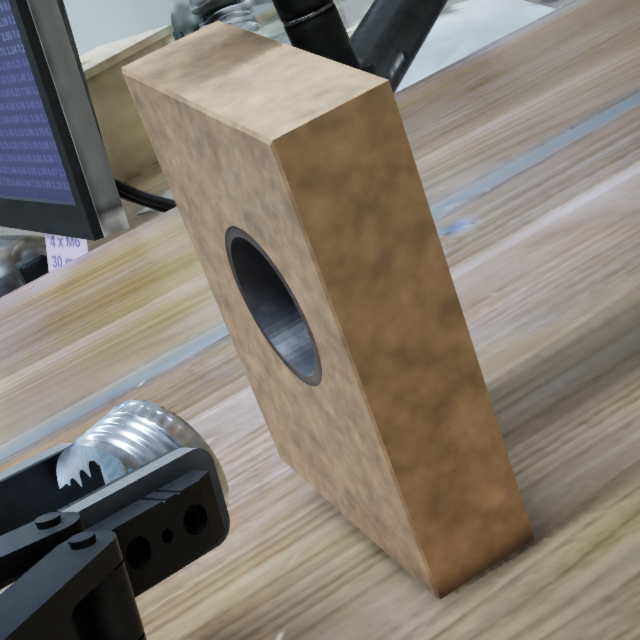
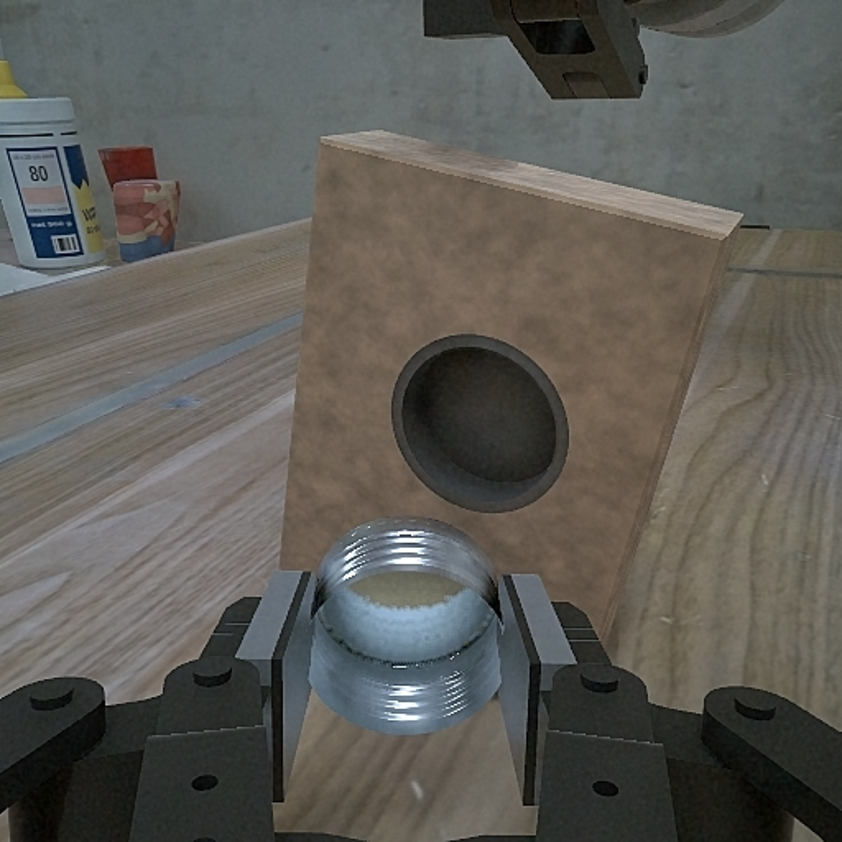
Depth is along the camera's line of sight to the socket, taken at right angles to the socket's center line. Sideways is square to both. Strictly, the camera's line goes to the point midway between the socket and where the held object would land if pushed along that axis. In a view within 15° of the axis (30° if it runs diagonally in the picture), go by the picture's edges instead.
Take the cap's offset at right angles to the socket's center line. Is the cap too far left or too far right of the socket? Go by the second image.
right
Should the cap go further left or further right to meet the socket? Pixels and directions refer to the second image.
left
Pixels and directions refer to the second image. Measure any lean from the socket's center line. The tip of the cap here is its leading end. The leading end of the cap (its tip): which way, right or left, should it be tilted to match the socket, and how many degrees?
Right, 22°
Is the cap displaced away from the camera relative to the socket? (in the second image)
Yes
